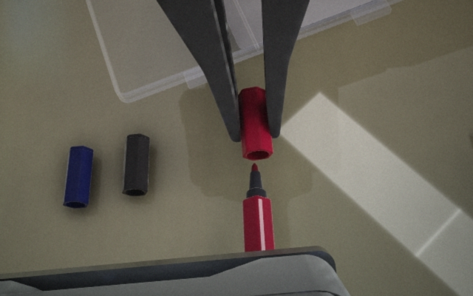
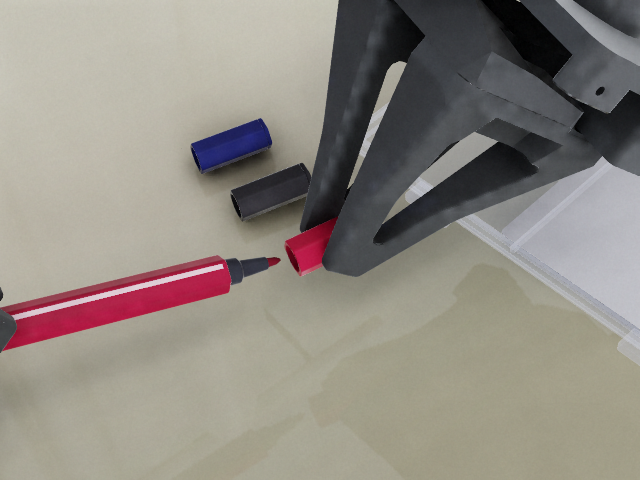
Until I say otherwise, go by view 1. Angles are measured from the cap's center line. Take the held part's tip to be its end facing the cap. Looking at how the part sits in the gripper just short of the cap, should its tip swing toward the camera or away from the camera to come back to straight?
Its tip should swing 16° toward the camera.

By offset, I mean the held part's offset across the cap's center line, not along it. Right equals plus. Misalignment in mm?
-1.5 mm

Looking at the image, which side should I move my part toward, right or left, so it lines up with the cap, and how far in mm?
Right, 1.5 mm

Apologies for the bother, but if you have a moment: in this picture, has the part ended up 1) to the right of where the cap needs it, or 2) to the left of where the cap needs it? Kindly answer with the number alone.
2
